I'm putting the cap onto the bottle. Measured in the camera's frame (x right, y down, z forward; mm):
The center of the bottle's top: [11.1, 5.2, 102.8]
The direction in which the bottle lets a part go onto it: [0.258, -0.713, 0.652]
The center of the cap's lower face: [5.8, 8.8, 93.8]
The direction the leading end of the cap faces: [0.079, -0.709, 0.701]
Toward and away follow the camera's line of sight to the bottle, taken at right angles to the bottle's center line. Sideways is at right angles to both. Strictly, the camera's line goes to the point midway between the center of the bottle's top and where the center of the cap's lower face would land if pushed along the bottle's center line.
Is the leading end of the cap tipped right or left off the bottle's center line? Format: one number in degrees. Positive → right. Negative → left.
-10
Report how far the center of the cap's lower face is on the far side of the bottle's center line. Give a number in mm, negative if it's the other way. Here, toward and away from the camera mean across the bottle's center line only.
-4
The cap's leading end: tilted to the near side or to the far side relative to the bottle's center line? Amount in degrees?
3 degrees to the far side
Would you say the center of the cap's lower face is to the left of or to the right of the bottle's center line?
left
